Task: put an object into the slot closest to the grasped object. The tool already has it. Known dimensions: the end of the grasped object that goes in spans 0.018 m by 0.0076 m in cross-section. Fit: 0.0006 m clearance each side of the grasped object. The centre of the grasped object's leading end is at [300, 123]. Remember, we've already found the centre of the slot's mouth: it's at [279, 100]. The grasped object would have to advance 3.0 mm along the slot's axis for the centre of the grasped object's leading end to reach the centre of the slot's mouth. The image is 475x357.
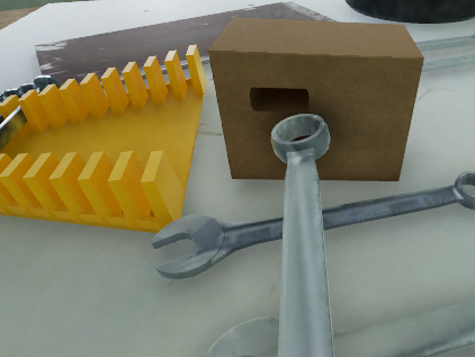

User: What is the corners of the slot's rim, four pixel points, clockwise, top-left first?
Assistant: [248, 87], [309, 89], [309, 112], [251, 110]
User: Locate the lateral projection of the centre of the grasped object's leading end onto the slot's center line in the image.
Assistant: [278, 104]
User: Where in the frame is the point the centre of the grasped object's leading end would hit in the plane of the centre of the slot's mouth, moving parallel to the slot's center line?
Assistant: [301, 118]
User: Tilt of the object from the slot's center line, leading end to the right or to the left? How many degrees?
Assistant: 4° left
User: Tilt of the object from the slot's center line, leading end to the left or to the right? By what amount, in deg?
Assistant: 4° left
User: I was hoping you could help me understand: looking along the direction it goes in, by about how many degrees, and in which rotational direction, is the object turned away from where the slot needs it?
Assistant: 12° counterclockwise
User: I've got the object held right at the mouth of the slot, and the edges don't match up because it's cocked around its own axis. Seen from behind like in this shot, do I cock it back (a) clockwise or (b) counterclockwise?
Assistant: a
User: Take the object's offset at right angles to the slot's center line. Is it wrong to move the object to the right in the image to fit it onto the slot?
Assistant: Yes
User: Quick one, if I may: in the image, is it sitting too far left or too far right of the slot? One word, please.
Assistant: right
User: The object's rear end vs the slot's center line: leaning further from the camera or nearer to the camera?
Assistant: Nearer
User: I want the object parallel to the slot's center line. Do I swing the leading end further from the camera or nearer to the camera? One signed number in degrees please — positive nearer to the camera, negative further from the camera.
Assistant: 2
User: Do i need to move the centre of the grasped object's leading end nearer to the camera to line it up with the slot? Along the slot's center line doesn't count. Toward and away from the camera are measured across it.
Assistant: Yes
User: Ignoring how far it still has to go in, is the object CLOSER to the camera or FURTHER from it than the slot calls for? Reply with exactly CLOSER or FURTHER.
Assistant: FURTHER
